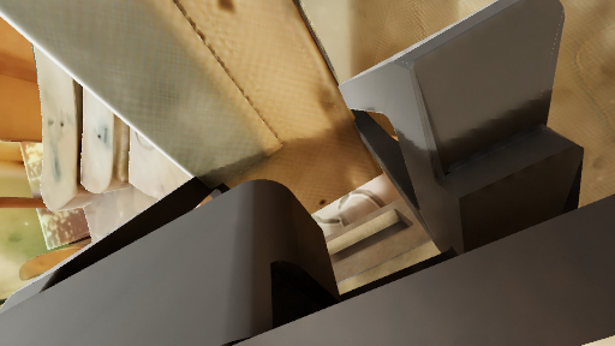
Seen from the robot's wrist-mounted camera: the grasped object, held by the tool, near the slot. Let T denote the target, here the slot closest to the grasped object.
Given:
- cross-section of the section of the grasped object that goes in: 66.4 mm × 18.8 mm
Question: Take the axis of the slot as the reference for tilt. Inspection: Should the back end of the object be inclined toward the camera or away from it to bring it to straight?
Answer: The back end should be inclined 15° away from the camera.
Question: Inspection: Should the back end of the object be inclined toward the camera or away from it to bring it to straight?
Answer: The back end should be inclined 15° away from the camera.
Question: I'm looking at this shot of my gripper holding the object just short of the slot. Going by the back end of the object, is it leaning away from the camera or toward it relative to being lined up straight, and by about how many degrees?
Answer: Toward the camera, 15°
